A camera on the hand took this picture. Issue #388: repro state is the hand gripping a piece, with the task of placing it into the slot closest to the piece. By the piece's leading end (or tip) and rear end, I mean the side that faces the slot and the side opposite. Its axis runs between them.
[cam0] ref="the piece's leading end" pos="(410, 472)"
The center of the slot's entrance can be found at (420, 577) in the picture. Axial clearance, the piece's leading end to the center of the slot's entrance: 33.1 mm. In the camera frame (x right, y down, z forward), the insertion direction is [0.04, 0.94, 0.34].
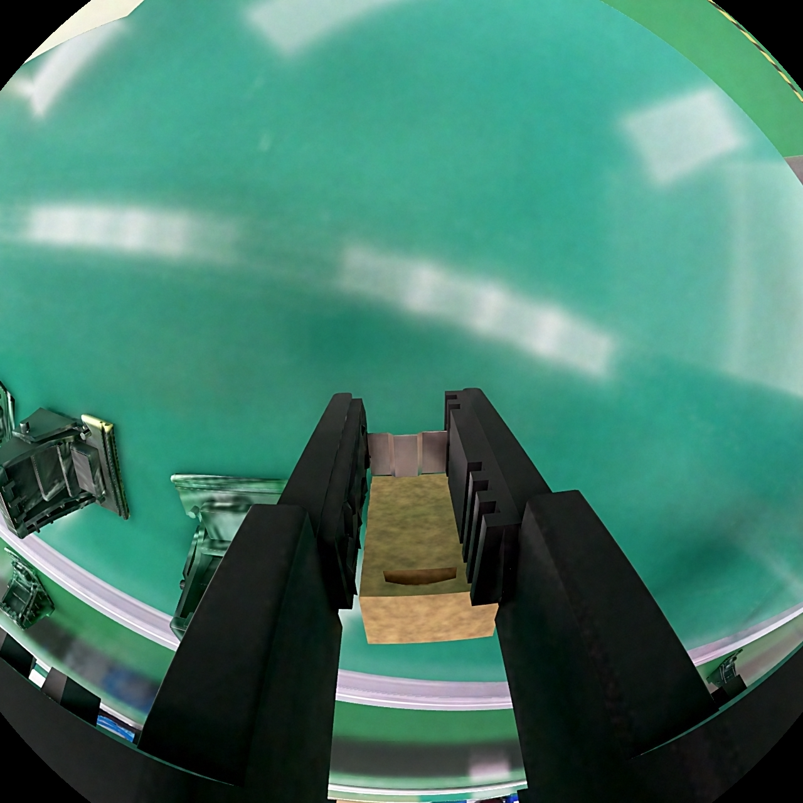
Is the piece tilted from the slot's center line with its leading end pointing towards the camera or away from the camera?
away
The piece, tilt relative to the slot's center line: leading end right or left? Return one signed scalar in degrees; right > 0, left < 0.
0
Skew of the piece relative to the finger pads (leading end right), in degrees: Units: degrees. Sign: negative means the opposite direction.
0
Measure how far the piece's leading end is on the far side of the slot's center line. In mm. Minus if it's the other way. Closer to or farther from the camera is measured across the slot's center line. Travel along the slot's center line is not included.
-0.2
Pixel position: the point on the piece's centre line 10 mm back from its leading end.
(408, 431)
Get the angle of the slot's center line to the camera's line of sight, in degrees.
42
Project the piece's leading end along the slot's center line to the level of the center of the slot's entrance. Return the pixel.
(413, 577)
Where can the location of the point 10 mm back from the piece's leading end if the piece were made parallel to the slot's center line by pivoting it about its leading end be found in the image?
(408, 428)
